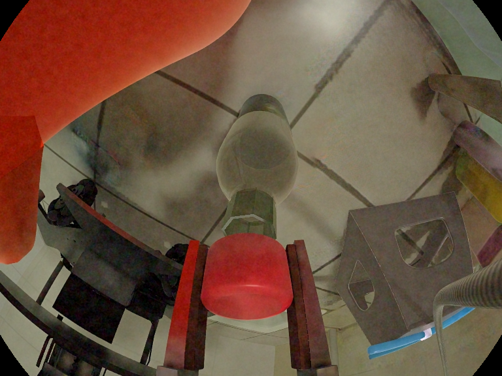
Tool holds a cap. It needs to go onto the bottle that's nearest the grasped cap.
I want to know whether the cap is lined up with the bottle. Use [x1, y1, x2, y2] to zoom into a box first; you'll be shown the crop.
[160, 160, 340, 340]
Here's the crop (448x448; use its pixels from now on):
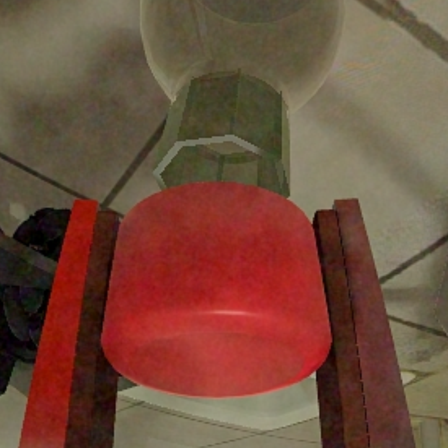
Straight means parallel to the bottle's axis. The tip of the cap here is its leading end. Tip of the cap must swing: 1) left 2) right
2
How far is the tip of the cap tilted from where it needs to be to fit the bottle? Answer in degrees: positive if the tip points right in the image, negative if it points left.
-6°
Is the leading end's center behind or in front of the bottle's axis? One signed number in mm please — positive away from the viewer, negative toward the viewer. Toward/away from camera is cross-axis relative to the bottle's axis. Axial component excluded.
-2.9
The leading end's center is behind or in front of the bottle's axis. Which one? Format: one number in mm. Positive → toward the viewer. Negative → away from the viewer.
2.9
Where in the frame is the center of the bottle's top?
(221, 184)
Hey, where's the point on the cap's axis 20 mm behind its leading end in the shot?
(216, 350)
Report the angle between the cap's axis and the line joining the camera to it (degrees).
53 degrees
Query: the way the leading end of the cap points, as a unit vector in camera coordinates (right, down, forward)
[-0.02, -0.55, 0.84]
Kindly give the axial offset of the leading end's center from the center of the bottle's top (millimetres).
14.6 mm
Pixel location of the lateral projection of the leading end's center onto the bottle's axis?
(213, 248)
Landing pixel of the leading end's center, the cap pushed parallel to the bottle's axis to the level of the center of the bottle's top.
(223, 174)
